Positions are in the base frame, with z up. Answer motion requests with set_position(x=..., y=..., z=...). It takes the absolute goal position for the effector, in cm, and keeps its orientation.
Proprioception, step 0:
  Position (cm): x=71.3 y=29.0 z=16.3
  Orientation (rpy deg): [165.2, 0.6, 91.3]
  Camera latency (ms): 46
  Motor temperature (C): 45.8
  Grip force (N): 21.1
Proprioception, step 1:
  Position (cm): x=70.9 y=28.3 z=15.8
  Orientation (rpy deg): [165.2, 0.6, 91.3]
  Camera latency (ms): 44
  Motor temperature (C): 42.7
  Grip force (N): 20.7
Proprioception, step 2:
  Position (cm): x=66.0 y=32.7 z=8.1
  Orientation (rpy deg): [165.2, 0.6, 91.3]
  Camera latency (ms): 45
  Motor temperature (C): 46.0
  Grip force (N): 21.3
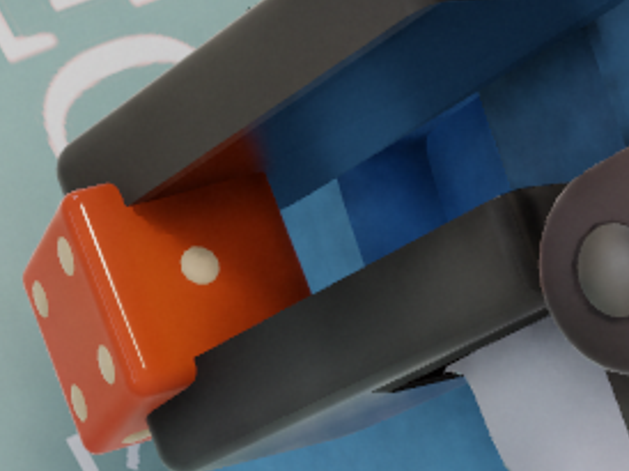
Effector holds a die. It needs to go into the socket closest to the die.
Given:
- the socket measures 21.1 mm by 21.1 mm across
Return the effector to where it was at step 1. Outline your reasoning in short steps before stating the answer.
Now at x=66.0 y=32.7 z=8.1
Move by x=4.9 y=-4.4 z=7.7
x: 66.0 + 4.9 = 70.9
y: 32.7 - 4.4 = 28.3
z: 8.1 + 7.7 = 15.8
Final answer: set_position(x=70.9, y=28.3, z=15.8)
